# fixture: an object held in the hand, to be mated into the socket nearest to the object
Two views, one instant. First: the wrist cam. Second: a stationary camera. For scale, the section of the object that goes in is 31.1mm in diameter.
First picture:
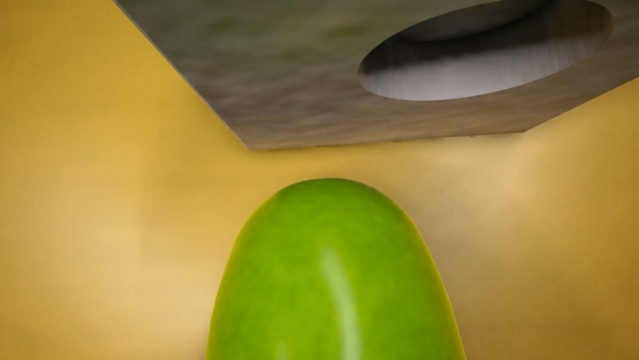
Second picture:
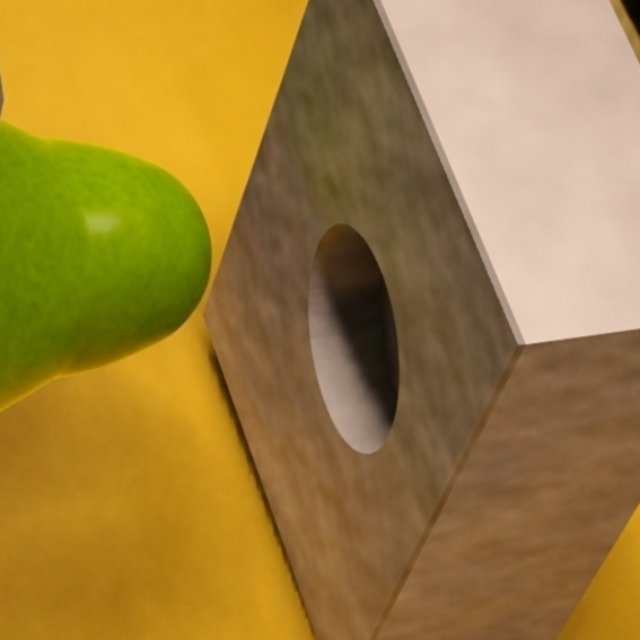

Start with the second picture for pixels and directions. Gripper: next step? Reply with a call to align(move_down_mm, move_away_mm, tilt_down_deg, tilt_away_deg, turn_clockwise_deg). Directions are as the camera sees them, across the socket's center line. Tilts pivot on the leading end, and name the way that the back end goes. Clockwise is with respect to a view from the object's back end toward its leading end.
align(16.7, -18.2, 3, 4, 0)
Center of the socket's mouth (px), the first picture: (472, 63)
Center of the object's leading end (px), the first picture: (323, 183)
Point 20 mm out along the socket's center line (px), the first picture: (487, 192)
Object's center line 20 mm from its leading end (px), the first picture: (331, 312)
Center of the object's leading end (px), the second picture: (200, 249)
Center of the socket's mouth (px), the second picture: (352, 339)
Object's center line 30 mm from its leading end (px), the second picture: (20, 260)
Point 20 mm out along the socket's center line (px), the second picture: (230, 355)
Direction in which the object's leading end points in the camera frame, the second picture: [0.91, -0.08, 0.41]
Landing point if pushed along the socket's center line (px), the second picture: (296, 238)
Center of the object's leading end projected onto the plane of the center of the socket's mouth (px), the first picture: (316, 86)

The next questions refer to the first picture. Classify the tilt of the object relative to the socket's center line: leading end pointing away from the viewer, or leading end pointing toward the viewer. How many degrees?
Away, 5 degrees

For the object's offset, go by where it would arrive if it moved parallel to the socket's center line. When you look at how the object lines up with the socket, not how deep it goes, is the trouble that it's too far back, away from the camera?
Yes

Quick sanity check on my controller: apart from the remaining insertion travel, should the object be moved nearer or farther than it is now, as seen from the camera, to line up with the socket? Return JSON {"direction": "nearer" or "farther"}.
{"direction": "nearer"}
